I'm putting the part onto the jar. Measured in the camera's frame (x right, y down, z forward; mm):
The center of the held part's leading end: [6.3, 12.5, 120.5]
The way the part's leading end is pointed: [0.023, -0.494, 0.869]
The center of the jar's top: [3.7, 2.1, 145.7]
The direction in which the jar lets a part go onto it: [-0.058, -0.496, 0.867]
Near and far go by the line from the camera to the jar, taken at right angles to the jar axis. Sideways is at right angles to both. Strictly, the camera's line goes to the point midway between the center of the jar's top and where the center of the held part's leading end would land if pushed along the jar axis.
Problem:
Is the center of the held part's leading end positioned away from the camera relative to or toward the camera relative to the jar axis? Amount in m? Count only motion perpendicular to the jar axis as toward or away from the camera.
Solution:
toward, 0.0034 m
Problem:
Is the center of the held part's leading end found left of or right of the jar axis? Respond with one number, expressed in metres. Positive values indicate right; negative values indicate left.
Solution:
0.0016
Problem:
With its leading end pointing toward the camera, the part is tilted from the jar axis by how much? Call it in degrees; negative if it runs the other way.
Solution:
-1
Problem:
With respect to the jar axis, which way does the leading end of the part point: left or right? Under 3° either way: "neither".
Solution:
right
